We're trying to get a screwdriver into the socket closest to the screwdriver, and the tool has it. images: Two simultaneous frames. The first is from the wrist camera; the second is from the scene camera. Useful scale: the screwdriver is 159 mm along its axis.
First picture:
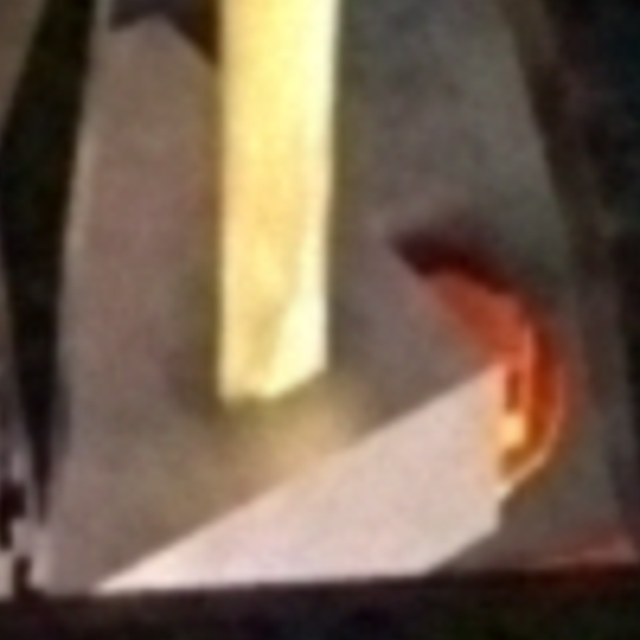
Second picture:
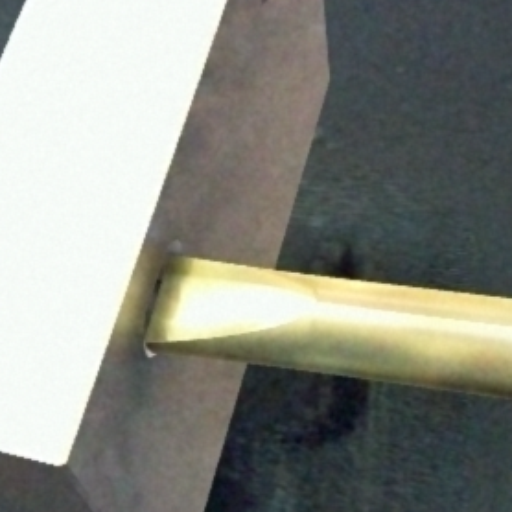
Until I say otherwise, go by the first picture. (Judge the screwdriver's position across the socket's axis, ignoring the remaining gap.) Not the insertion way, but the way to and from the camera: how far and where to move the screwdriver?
3.1 mm farther from the camera
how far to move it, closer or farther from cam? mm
farther, 3.1 mm
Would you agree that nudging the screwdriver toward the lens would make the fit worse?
Yes
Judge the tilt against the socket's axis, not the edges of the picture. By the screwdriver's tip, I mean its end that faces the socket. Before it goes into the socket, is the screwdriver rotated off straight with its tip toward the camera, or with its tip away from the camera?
It's rotated with its tip away from the camera.
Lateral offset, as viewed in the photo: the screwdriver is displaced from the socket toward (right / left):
Right
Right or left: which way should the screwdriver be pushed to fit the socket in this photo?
It should be pushed to the left.
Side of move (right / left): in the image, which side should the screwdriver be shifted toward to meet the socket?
Left
